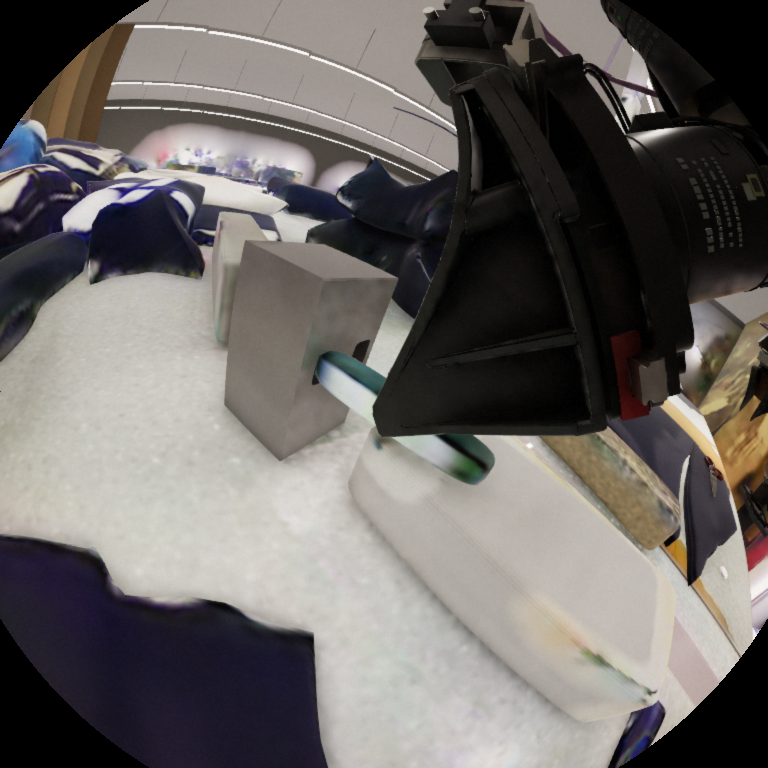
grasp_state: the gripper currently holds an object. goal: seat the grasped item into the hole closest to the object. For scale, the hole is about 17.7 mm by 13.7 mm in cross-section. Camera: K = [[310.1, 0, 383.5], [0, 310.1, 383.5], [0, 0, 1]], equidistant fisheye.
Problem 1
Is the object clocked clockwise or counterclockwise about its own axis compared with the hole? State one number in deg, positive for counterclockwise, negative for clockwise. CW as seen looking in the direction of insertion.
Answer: 5
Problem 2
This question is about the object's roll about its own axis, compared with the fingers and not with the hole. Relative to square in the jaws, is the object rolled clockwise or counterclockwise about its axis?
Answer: counterclockwise
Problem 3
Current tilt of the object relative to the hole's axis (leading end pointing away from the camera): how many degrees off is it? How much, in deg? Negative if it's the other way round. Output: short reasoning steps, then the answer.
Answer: If it were straight, the object would be seen about 59° from end-on
It's seen about 61° from end-on
Its rear end leans 61 - 59 = 2° away from the camera, so its leading end points toward the camera
Answer: -2
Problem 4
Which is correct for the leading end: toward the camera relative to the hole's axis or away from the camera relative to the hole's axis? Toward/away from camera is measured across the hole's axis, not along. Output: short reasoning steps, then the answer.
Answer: Leading end at [320, 361], hole at [324, 367]
Gap along the axis ≈ 1.3 mm
Pushed straight in, it lands at [319, 359]
Its miss has a component of 9.0 px toward the camera
Scale that way ≈ 1.09 px/mm
Offset = 9.0 / 1.09 = 8.3 mm
Answer: toward
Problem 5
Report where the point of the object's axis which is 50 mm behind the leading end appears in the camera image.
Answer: [414, 424]
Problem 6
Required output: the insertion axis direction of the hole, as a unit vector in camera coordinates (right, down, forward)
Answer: [-0.79, -0.53, 0.32]
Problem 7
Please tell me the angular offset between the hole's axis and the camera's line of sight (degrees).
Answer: 61°
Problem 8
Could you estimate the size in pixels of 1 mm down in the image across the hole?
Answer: 2.1
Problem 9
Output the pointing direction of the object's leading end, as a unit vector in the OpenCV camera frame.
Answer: [-0.80, -0.53, 0.29]
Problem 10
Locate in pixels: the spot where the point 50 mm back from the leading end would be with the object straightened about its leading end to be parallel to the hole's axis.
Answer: [413, 425]
